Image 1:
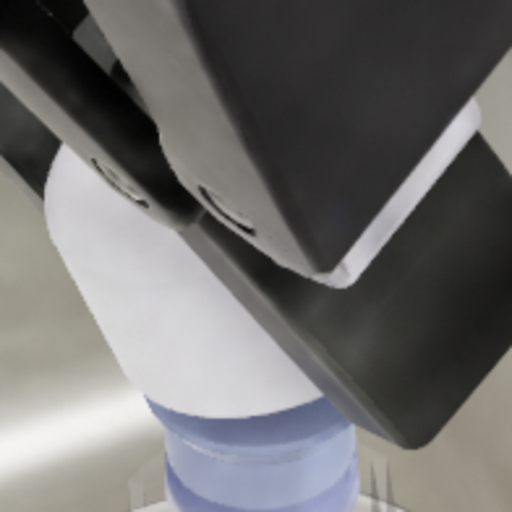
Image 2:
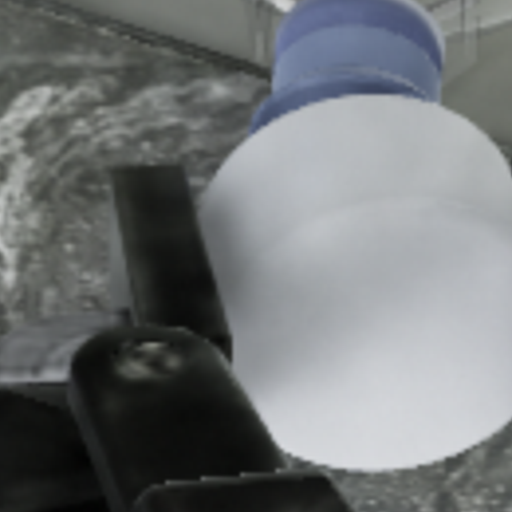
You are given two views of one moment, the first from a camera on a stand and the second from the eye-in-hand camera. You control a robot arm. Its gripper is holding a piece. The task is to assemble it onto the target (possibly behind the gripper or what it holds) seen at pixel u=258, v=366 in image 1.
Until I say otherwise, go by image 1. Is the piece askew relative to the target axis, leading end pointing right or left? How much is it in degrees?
Right, 20°

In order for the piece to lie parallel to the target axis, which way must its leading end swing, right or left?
Left

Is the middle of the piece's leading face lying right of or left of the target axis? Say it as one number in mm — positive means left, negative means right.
-2.6

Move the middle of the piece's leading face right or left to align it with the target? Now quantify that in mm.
Left, 2.6 mm

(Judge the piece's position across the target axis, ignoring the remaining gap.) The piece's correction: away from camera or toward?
Toward the camera.

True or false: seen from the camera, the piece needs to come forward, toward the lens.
True
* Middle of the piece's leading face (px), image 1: [285, 285]
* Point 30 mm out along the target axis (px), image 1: [248, 99]
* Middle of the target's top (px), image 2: [351, 152]
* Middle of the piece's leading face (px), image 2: [355, 230]
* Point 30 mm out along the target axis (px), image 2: [332, 409]
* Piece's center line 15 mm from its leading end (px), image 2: [387, 329]
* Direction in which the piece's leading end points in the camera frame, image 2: [-0.04, -0.50, 0.87]
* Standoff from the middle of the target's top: 6.3 mm
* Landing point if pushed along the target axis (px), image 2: [358, 182]
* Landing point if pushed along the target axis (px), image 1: [286, 338]
